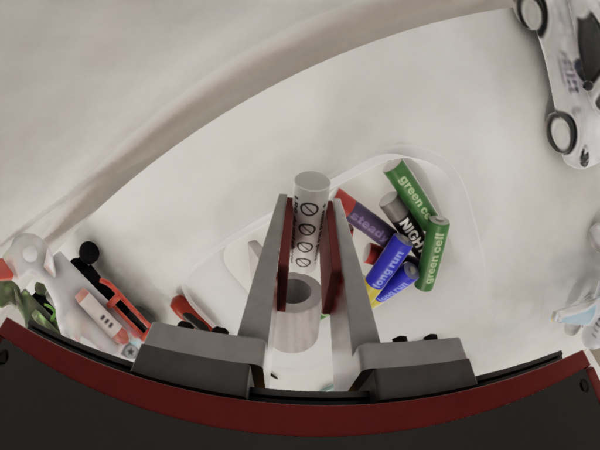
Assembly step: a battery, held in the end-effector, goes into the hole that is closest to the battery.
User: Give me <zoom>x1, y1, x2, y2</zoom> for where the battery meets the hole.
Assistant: <zoom>220, 160, 430, 370</zoom>
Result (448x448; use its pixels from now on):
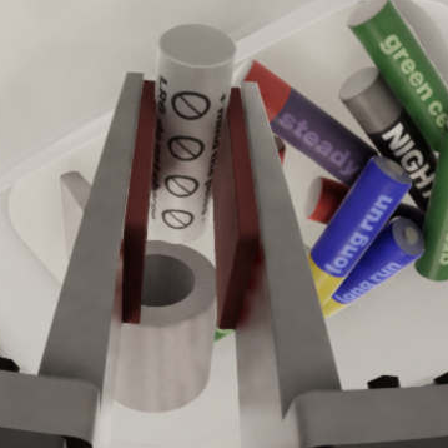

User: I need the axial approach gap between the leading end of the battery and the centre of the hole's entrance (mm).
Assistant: 16.4

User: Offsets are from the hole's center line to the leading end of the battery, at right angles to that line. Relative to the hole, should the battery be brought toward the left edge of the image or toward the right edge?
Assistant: It should be brought toward the left edge.

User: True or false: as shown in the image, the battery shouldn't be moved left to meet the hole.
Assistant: False

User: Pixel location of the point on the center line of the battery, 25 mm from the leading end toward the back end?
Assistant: [185, 147]

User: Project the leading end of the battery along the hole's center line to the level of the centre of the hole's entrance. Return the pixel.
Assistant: [174, 278]

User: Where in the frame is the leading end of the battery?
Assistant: [176, 226]

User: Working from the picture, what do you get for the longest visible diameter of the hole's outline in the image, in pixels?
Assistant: 80

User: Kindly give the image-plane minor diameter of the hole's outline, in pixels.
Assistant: 53

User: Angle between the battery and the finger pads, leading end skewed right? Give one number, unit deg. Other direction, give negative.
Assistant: 0

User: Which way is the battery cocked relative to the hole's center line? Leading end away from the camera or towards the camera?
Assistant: away

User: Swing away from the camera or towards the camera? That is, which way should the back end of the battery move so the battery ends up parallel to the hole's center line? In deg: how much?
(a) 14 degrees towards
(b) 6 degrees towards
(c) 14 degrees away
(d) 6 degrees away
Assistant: c

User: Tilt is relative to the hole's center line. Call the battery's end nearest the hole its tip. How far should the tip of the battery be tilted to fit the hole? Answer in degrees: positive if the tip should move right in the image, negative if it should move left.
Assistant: +2°

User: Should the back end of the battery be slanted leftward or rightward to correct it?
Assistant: It should be slanted leftward.

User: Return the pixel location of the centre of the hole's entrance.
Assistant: [155, 279]

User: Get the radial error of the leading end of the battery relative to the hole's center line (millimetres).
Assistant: 4.7
